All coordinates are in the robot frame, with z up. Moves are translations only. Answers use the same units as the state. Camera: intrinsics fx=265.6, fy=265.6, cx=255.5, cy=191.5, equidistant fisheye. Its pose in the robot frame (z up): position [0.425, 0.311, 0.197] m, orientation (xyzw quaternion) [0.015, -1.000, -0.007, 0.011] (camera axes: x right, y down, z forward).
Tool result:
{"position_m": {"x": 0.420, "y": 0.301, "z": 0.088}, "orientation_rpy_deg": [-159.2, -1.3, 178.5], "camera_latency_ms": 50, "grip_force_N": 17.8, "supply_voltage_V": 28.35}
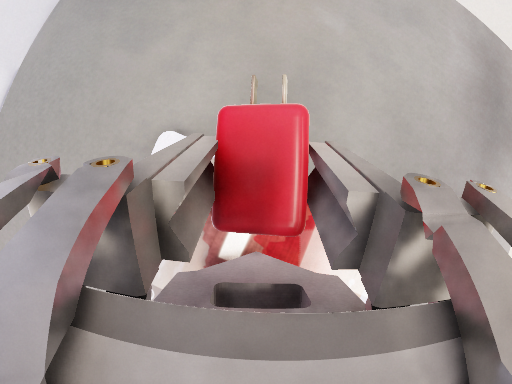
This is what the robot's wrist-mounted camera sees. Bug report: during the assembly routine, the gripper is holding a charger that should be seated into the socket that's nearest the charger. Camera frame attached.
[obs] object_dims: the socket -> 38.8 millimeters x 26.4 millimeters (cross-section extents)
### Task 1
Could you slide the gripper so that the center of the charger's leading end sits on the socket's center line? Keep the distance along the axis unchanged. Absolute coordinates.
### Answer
{"x": 0.419, "y": 0.301, "z": 0.092}

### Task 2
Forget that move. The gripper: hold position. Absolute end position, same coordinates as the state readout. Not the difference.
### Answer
{"x": 0.420, "y": 0.301, "z": 0.088}
